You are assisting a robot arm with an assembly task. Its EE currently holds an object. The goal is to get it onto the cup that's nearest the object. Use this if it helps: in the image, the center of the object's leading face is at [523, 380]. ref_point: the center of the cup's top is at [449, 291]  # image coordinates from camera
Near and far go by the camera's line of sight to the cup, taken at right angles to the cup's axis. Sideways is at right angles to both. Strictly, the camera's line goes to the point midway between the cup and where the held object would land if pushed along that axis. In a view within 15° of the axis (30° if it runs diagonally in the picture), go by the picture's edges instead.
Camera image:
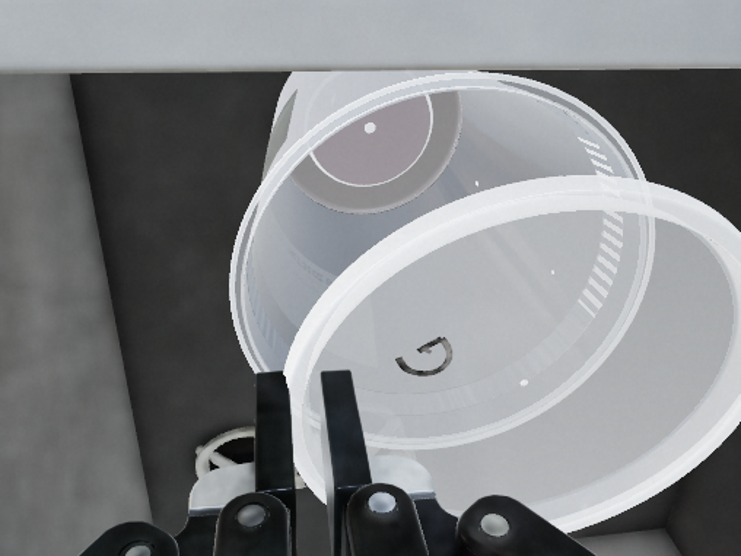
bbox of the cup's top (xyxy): [228, 73, 654, 452]
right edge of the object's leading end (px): [738, 289]
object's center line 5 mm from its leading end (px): [530, 395]
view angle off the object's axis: 49.2°
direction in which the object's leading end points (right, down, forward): [-0.13, -0.59, 0.80]
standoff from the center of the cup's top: 26.8 mm
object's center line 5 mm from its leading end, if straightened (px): [530, 393]
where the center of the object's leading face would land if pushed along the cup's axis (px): [490, 319]
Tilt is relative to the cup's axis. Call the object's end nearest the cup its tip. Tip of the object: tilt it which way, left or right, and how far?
3.5° to the left
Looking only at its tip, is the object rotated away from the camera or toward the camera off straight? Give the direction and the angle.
Toward the camera, 4.8°
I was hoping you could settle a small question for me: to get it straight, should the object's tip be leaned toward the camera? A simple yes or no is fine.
No
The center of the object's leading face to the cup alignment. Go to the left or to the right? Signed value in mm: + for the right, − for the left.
-6.4
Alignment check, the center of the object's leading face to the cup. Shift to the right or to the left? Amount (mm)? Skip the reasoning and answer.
left, 6.4 mm
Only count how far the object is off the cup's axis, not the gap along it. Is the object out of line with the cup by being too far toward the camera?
No
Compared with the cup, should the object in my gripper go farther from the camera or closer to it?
It should go closer to the camera.
